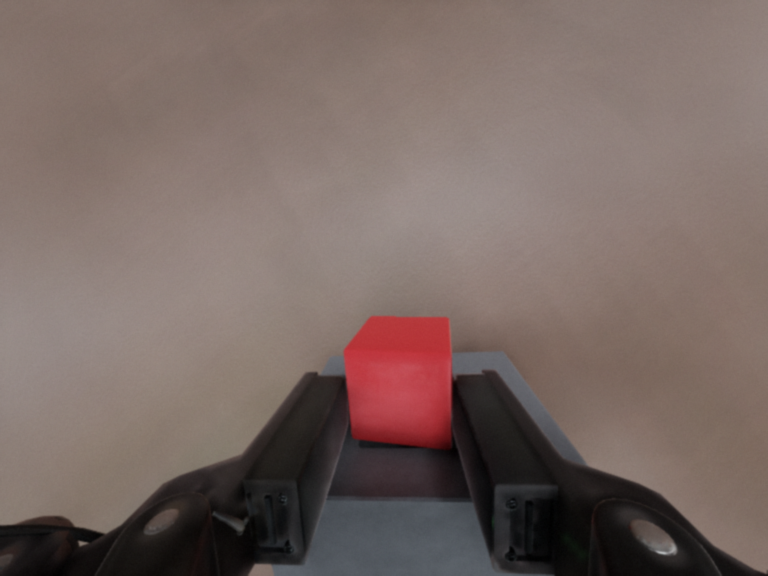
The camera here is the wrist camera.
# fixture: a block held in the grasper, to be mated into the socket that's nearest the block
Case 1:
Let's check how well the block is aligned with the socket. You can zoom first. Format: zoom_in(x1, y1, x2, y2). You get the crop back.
zoom_in(280, 260, 530, 510)
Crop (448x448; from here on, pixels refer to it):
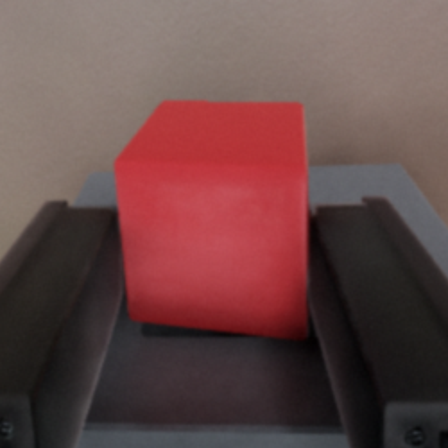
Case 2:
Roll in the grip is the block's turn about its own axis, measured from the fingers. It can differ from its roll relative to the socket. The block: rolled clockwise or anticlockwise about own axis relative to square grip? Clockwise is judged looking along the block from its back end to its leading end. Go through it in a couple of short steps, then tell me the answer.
Across its leading end, its midline runs from [151, 266] to [306, 280]
Square in the fingers, that would run from [149, 273] to [305, 272]
So it's rolled about 8° clockwise
So: clockwise
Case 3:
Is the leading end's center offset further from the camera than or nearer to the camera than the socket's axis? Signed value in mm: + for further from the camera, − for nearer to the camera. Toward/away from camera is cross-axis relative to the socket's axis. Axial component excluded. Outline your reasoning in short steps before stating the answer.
Leading end at [226, 273], socket at [234, 269]
Gap along the axis ≈ 0.8 mm
Pushed straight in, it lands at [226, 276]
Its miss has a component of 7.0 px nearer to the camera
Scale that way ≈ 3.1 px/mm
Offset = 7.0 / 3.1 = 2.3 mm
So: -2.3
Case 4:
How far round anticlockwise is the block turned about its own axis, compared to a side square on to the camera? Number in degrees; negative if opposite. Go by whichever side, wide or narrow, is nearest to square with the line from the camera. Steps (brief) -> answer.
Across its leading end, its midline runs from [151, 266] to [306, 280]
Square to the camera, that would run from [149, 274] to [305, 271]
So it's rolled about 9° clockwise
So: -9
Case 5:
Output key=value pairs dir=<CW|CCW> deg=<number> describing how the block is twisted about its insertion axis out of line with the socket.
dir=CW deg=8
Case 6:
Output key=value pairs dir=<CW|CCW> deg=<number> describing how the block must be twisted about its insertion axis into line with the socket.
dir=CCW deg=8
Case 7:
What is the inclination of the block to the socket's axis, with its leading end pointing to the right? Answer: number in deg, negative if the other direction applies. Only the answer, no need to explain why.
-1
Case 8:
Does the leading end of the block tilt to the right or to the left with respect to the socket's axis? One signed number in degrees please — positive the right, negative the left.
-1
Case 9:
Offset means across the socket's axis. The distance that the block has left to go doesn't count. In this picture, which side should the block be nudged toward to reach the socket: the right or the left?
It should be nudged toward the right.
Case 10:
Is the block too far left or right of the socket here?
left
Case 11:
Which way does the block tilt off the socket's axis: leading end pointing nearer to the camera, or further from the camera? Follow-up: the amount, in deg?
nearer, 2°
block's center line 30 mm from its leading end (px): [220, 148]
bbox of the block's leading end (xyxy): [126, 223, 309, 345]
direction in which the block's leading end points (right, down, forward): [0.06, 0.98, 0.21]
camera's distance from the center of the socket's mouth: 12.1 cm
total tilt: 2°
